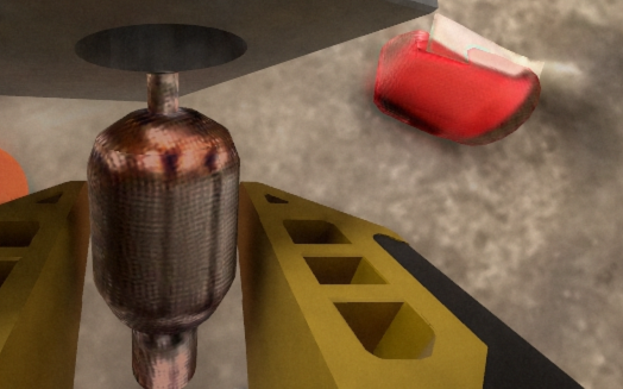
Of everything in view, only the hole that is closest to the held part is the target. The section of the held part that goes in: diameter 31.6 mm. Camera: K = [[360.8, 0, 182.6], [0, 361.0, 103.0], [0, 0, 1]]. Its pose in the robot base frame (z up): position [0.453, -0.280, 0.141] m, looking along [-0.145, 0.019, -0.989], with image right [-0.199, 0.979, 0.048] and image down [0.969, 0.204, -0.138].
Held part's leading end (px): (162, 72)
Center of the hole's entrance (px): (161, 53)
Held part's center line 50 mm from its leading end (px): (163, 273)
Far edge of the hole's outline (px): (162, 72)
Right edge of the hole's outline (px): (245, 52)
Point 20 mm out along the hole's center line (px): (163, 154)
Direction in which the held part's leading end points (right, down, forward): [0.01, -0.98, -0.21]
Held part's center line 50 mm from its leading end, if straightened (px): (167, 317)
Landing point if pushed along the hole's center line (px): (162, 61)
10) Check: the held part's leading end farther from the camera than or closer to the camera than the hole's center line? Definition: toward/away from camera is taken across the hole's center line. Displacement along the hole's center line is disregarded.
Farther
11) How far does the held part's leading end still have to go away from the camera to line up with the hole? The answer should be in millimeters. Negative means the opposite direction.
-6.7
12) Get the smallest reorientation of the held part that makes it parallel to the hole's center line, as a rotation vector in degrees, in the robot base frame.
[5, -20, 1]
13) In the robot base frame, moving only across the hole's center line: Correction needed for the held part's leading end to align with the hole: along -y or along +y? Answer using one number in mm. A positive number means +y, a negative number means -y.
-0.1
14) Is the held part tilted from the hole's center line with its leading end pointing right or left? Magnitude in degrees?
Right, 1°
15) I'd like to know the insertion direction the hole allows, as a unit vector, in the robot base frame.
[-0.97, -0.23, 0.00]
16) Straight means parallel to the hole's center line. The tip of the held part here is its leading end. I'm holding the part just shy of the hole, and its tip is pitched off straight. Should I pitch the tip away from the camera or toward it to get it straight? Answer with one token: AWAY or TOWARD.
AWAY
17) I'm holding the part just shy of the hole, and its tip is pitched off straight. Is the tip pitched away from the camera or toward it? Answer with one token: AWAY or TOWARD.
TOWARD
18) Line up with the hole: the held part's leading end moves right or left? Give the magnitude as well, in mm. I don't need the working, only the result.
Left, 0.1 mm
